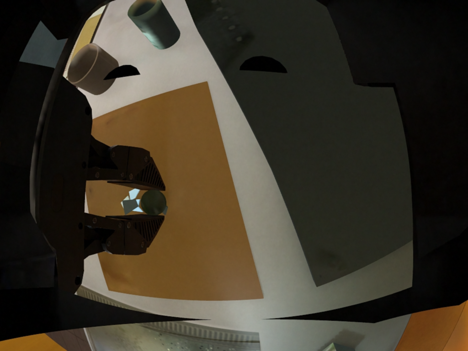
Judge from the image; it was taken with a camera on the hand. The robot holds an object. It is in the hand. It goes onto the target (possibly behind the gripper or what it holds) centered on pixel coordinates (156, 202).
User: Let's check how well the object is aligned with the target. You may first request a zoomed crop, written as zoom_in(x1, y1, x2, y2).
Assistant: zoom_in(110, 140, 210, 240)
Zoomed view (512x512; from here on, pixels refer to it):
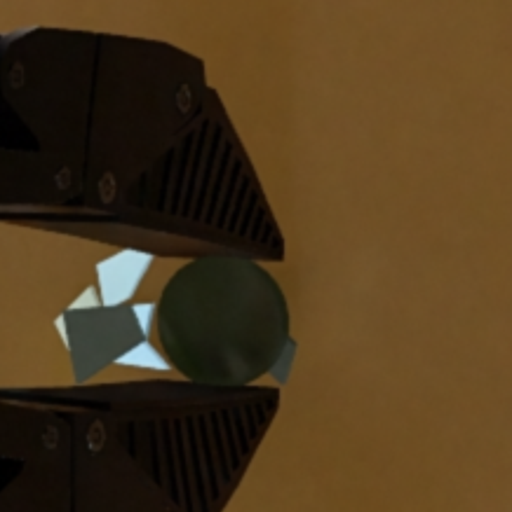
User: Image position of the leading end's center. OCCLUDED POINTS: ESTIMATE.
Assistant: (228, 319)
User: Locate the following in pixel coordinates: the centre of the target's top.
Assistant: (238, 318)
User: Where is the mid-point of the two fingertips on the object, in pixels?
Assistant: (217, 321)
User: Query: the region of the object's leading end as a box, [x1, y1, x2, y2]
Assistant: [168, 254, 289, 384]
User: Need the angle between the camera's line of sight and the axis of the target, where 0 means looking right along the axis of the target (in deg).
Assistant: 29°
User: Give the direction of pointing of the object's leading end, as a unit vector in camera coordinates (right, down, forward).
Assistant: [-0.06, 0.03, 1.00]
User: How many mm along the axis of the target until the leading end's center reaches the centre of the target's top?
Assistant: 4.9 mm
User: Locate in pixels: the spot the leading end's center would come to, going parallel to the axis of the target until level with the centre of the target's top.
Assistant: (239, 317)
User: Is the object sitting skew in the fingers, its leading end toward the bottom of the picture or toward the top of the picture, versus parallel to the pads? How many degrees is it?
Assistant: Up, 7°
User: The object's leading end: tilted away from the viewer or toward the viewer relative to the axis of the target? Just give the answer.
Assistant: Away
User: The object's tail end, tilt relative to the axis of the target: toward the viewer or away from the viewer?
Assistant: Toward
